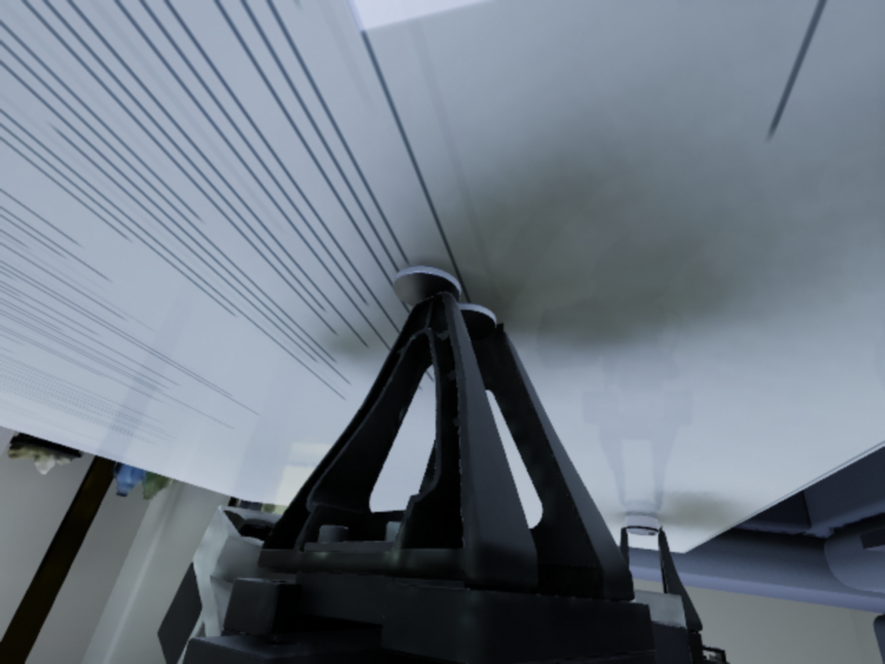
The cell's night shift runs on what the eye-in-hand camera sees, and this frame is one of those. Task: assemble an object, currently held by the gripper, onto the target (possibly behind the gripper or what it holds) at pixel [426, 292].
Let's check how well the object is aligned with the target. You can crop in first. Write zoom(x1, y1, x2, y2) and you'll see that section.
zoom(290, 240, 520, 470)
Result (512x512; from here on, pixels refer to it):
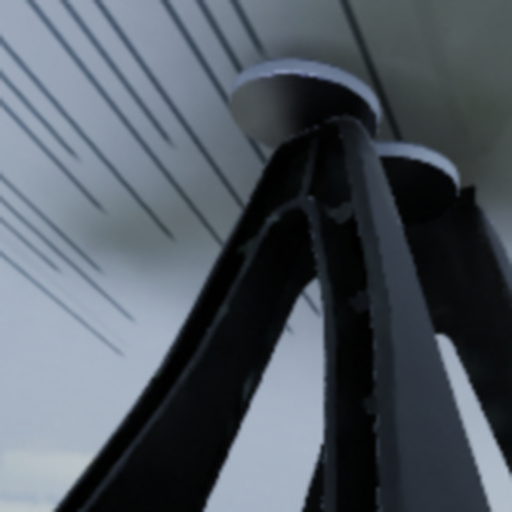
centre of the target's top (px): x=303, y=118
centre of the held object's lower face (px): x=386, y=174
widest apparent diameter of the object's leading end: 143 px
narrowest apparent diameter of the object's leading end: 74 px
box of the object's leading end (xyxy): [314, 135, 457, 209]
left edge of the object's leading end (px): x=314, y=169
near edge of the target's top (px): x=307, y=73
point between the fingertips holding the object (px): x=382, y=176
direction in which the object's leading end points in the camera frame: [0.03, -0.87, 0.49]
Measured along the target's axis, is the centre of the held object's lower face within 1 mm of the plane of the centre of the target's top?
yes
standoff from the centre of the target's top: 0.9 mm
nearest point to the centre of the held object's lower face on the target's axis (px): x=302, y=124
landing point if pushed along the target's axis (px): x=386, y=169
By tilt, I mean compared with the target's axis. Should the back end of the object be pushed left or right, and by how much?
Left, 6°
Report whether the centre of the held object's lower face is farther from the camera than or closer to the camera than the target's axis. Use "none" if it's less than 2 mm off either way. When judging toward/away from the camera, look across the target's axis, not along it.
farther
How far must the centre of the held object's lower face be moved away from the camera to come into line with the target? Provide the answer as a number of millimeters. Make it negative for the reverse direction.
-9.3
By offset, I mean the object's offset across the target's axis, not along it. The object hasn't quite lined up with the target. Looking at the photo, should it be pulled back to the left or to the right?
It should be pulled back to the left.
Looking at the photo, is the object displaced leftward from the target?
No
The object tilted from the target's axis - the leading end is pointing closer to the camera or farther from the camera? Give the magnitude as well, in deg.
farther, 1 degree
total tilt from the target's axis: 6 degrees
